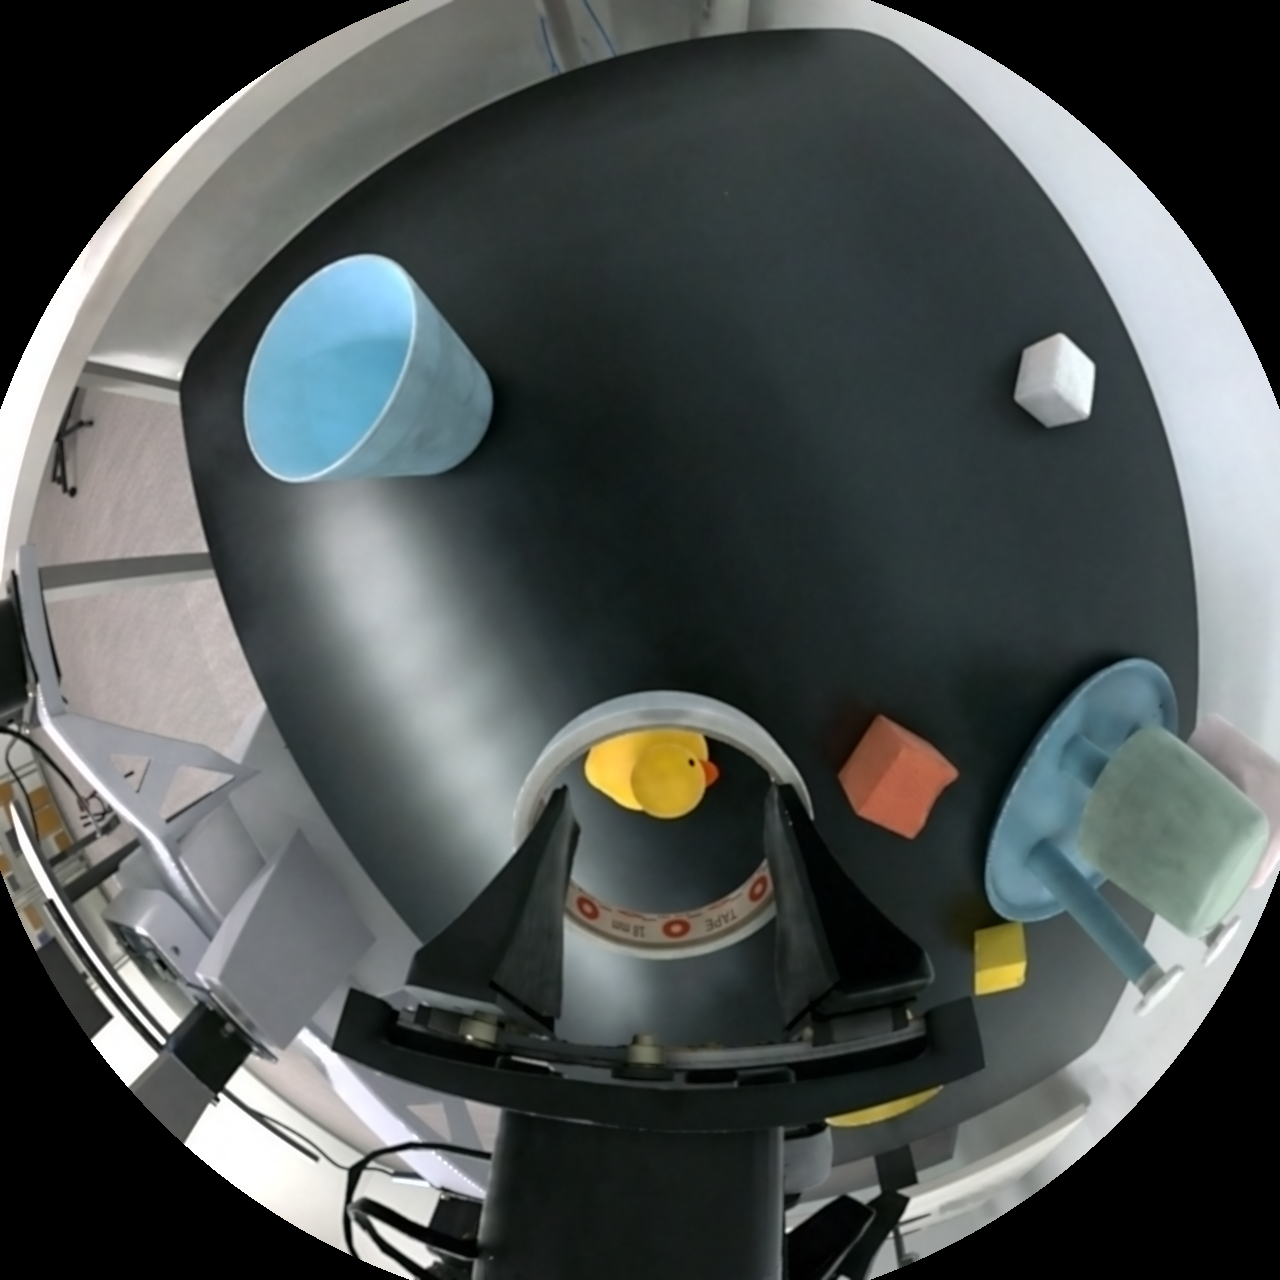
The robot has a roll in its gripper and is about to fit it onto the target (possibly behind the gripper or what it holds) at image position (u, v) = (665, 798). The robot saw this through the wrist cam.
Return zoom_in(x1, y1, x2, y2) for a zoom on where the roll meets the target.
zoom_in(430, 640, 850, 1060)
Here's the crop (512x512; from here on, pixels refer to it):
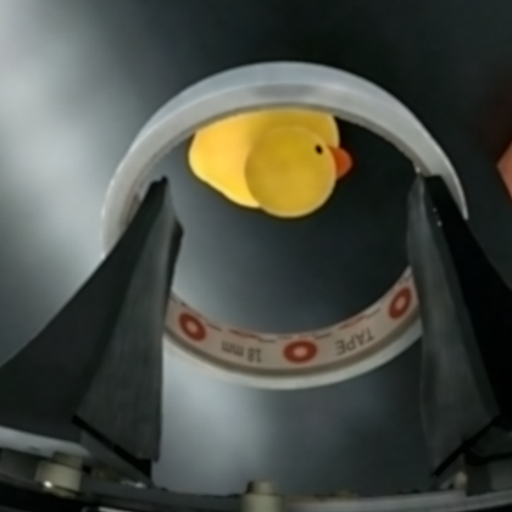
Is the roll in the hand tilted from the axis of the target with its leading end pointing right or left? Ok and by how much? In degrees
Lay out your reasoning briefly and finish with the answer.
Leading end at (283, 224)
10 mm back along its center line: (284, 244)
If it were straight, that would be at (281, 246)
The difference has a component of 3.0 px right
At about 4.03 px/mm, that's 3.0 / 4.03 = 0.7 mm
Its back end leans asin(0.7 / 10) = 4° that way, so its leading end points left
=> left, 4°
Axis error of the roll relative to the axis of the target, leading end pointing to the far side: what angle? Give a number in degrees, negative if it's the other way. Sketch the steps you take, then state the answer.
Leading end at (283, 224)
10 mm back along its center line: (284, 244)
If it were straight, that would be at (281, 246)
The difference has a component of 2.9 px to the near side
At about 3.14 px/mm, that's 2.9 / 3.14 = 0.9 mm
Its back end leans asin(0.9 / 10) = 5° that way, so its leading end points to the far side
=> 5
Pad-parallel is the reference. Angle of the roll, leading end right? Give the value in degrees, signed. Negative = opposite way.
-4
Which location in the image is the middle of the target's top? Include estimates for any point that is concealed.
(286, 193)
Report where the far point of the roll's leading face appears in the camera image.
(271, 349)
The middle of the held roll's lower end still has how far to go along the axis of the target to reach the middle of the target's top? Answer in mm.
17.5 mm
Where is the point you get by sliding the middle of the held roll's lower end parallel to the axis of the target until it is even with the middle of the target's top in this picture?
(286, 191)
